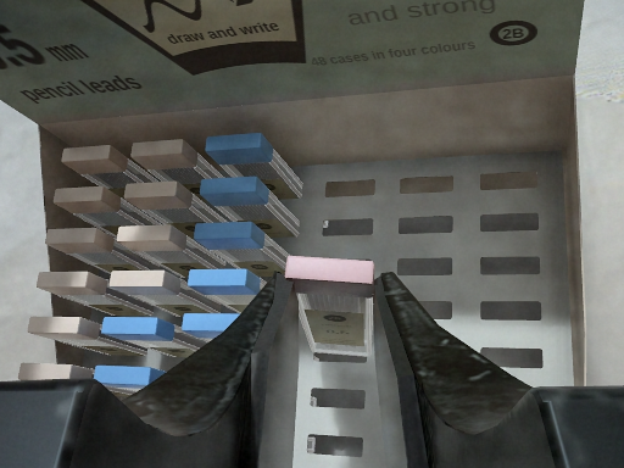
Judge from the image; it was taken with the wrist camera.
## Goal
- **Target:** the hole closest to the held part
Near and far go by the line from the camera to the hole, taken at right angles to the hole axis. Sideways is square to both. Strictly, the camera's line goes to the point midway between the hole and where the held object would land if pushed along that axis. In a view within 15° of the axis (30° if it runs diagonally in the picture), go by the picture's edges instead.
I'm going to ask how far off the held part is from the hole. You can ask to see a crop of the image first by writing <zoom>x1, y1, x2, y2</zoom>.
<zoom>190, 208, 450, 468</zoom>
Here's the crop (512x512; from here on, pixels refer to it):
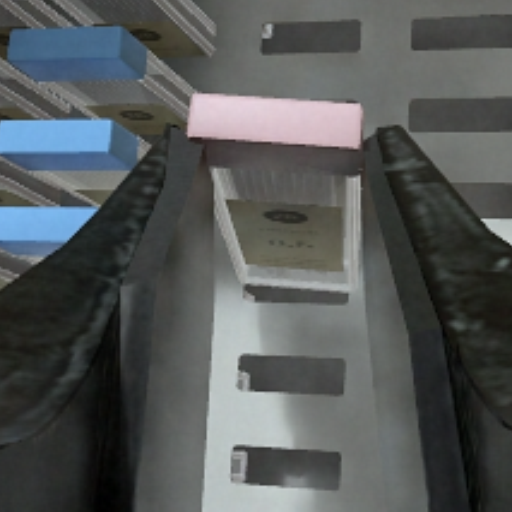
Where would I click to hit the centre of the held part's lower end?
(299, 272)
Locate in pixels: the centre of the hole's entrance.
(296, 285)
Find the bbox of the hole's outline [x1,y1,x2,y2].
[242, 265, 350, 305]
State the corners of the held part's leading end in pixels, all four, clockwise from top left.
(242, 250), (358, 259), (356, 294), (239, 284)
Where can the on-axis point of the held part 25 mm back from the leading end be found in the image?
(292, 232)
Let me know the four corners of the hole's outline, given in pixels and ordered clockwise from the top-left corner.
(244, 265), (350, 268), (348, 305), (242, 302)
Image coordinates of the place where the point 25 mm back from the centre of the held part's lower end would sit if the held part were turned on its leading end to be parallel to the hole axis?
(251, 242)
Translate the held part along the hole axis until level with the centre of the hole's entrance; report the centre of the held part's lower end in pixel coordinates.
(314, 281)
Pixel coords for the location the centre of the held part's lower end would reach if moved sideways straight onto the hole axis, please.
(280, 275)
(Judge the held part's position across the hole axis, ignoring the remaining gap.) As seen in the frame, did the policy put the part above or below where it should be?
Above
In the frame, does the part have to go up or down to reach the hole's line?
It has to go down in the frame.
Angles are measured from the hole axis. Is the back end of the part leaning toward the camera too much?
Yes
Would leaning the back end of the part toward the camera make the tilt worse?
Yes
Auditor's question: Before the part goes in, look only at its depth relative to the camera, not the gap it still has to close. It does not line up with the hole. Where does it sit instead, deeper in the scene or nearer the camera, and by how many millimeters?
Nearer the camera, 2 mm
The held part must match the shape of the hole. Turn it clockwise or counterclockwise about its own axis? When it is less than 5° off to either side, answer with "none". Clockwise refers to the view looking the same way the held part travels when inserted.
none
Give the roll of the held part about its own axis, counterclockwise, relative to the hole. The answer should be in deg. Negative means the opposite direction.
-1
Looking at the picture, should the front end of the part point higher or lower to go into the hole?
higher
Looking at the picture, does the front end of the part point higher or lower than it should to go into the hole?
lower
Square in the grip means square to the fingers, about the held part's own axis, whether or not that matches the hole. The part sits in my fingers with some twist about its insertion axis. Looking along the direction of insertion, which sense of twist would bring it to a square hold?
Counterclockwise
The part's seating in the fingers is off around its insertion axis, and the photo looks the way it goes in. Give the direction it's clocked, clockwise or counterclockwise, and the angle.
clockwise, 6°
